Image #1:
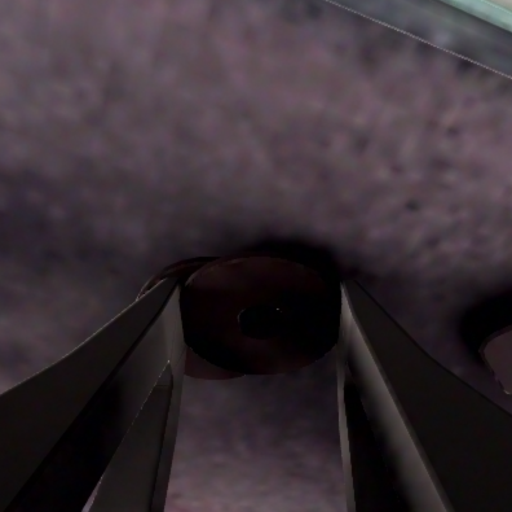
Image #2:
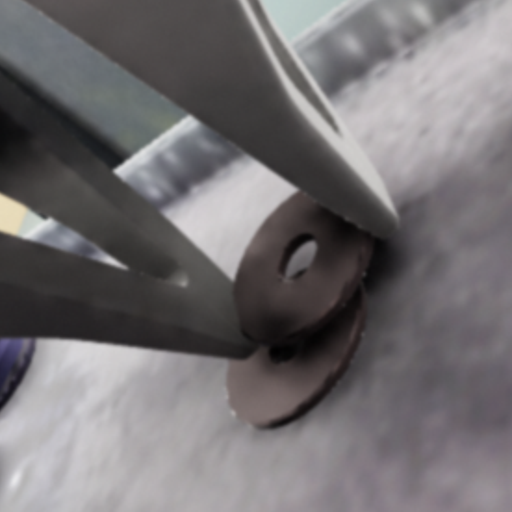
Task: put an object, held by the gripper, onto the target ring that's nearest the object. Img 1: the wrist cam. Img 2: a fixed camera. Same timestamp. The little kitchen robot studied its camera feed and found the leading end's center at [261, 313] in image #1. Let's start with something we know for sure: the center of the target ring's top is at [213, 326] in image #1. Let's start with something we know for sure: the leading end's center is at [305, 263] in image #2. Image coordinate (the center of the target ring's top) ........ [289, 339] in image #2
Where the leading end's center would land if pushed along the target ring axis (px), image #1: [262, 297]
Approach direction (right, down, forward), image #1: [-0.06, -0.55, 0.83]
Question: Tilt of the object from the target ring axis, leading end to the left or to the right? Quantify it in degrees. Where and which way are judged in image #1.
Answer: 0.2 degrees right
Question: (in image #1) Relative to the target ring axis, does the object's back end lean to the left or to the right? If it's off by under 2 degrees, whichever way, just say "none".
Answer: none
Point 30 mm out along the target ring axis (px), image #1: [194, 468]
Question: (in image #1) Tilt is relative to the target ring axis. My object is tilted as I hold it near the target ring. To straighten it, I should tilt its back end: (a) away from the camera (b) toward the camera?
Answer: b
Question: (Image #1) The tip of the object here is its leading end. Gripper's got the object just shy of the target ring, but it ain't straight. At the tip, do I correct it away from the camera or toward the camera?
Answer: Away
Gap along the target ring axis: 4.3 mm
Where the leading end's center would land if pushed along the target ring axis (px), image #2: [323, 278]
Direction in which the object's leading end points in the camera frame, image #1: [-0.04, -0.63, 0.78]
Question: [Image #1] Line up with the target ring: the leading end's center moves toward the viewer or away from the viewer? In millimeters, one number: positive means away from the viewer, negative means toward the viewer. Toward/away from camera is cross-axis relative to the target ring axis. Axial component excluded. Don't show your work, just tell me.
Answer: 7.8
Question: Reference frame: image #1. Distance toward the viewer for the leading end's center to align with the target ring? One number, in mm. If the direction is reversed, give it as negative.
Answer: -7.8
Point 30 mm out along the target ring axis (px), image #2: [140, 235]
